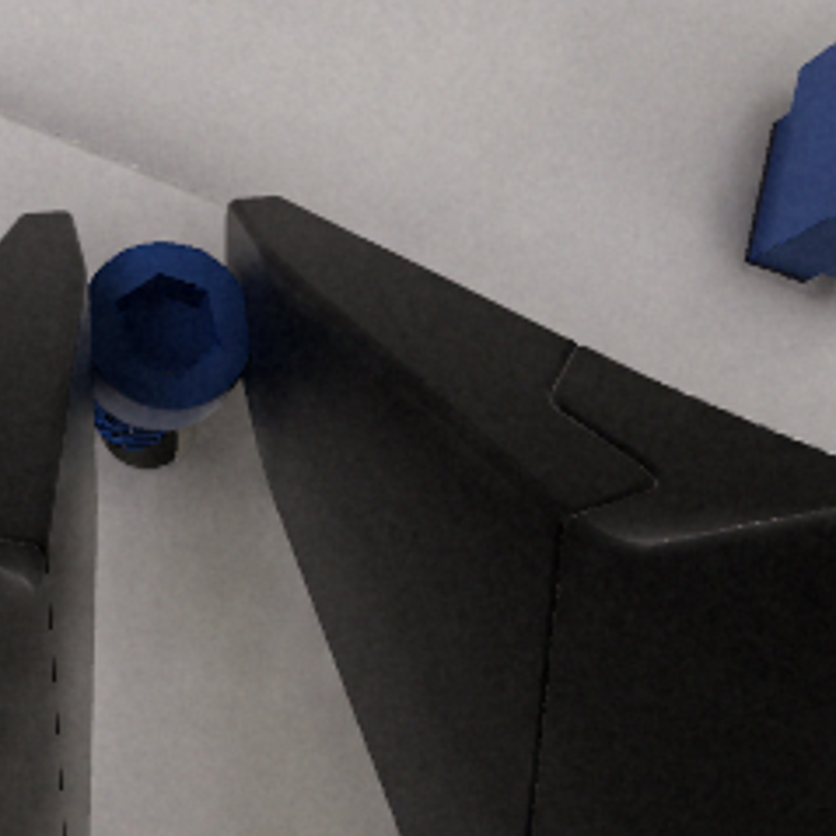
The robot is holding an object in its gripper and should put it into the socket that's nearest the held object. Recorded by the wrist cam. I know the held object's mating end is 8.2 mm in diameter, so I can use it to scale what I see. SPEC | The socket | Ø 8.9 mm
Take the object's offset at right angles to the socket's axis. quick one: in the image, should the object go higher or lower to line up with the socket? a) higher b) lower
b
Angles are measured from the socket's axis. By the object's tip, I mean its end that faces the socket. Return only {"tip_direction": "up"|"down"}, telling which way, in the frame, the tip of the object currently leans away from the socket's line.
{"tip_direction": "down"}
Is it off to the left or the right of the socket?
left
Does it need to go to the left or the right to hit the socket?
right
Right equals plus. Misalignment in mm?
-1.5 mm
